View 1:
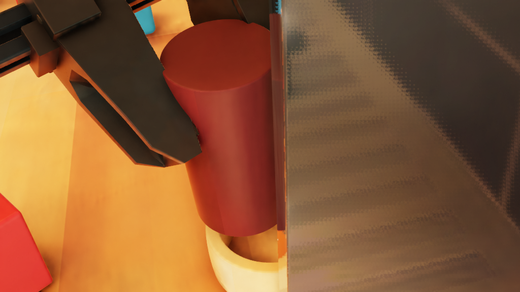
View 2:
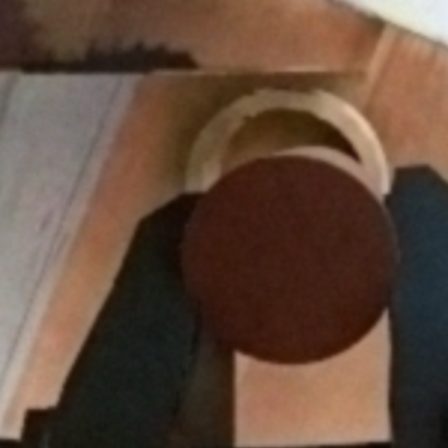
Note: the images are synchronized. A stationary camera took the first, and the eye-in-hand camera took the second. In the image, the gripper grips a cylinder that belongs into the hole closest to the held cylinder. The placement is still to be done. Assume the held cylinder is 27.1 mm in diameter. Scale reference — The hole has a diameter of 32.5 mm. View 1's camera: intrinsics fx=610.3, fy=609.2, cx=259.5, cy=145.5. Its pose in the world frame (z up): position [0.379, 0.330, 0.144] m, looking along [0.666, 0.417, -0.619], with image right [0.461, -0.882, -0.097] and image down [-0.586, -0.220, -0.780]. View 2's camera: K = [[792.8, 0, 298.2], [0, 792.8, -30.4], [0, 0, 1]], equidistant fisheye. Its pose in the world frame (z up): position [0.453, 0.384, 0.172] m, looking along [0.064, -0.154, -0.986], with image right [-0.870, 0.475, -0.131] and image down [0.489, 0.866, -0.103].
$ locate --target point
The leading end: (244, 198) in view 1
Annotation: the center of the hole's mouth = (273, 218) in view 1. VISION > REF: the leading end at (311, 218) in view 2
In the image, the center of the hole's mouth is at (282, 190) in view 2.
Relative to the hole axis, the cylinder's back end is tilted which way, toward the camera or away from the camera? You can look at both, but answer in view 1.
toward
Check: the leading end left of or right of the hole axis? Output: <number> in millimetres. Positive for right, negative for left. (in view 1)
-8
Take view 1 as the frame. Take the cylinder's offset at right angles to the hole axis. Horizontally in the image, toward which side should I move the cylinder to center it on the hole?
The right.
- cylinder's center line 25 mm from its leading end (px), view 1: (233, 134)
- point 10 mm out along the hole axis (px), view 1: (270, 193)
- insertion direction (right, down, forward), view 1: [0.10, 0.78, 0.62]
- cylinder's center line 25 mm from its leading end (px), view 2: (302, 235)
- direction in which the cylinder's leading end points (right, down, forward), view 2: [0.07, 0.20, 0.98]
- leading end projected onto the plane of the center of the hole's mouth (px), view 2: (317, 208)
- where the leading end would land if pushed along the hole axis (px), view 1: (247, 222)
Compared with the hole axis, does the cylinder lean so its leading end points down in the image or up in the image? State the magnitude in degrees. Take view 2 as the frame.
6° down
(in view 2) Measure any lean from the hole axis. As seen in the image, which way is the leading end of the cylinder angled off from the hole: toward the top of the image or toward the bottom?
bottom
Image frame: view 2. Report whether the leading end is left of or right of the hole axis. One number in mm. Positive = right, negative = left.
+7
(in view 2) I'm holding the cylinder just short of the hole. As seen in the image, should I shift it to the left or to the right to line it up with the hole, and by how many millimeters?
To the left, 7 mm
